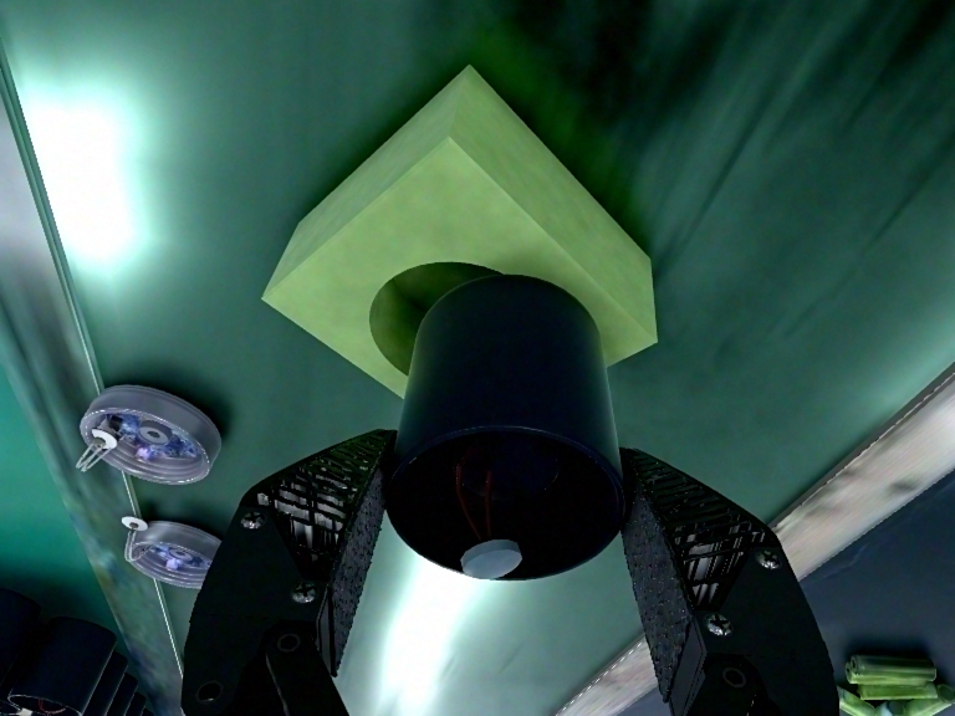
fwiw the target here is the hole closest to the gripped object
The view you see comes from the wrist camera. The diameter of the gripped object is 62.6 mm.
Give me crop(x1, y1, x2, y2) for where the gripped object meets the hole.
crop(230, 180, 700, 650)
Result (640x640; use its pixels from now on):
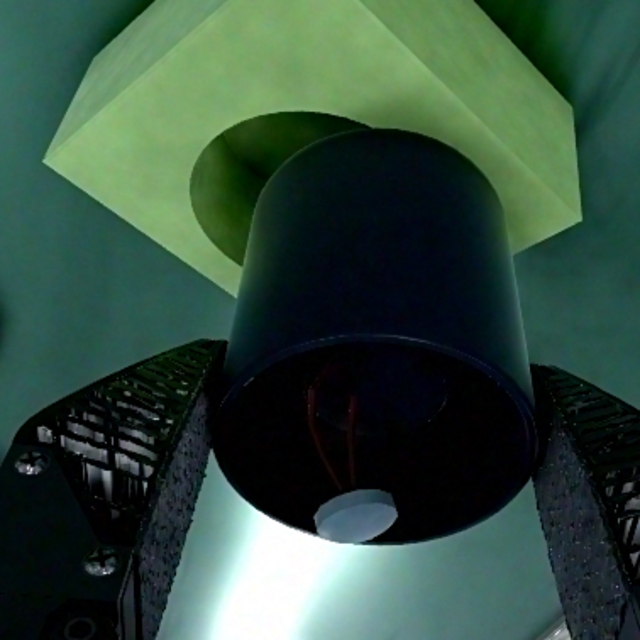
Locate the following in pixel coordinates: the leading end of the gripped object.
[378, 231]
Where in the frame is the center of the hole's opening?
[313, 210]
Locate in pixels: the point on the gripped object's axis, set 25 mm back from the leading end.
[377, 299]
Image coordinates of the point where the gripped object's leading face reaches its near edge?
[397, 126]
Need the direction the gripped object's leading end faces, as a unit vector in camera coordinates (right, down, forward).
[0.05, -0.62, 0.78]
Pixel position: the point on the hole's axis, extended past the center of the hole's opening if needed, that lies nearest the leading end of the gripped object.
[310, 224]
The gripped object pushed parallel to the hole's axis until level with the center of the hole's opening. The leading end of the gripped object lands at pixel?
[380, 217]
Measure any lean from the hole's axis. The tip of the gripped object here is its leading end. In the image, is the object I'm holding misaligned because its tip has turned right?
No
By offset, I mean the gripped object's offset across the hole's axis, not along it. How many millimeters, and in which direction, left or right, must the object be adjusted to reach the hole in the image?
17.0 mm, left
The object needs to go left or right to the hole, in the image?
Left
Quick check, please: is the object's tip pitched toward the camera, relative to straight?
No
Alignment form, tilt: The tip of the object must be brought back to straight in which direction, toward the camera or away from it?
The tip must be brought back 9° toward the camera.
